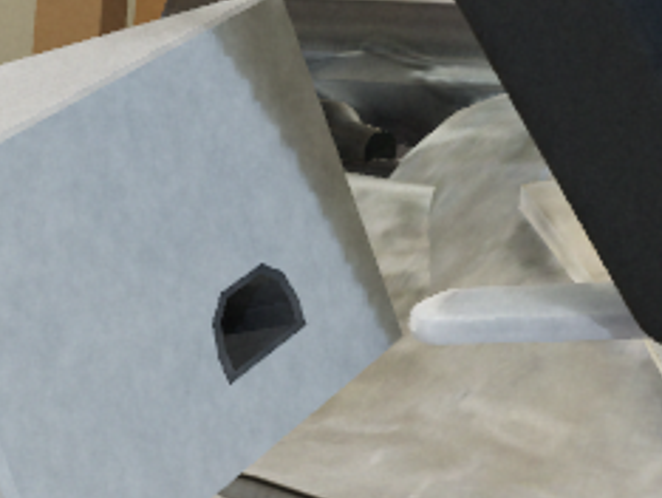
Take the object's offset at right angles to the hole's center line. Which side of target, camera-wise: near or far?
Far.
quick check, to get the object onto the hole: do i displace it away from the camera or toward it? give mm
toward the camera, 2.1 mm
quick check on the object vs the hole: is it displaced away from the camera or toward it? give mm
away from the camera, 2.1 mm
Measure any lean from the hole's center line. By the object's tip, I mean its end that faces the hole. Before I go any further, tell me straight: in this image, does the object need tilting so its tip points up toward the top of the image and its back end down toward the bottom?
No
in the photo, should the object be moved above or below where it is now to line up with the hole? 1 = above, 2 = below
1
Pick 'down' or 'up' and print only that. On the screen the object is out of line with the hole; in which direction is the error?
down
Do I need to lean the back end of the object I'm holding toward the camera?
Yes.
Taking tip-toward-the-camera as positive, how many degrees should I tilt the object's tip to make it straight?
-3 degrees
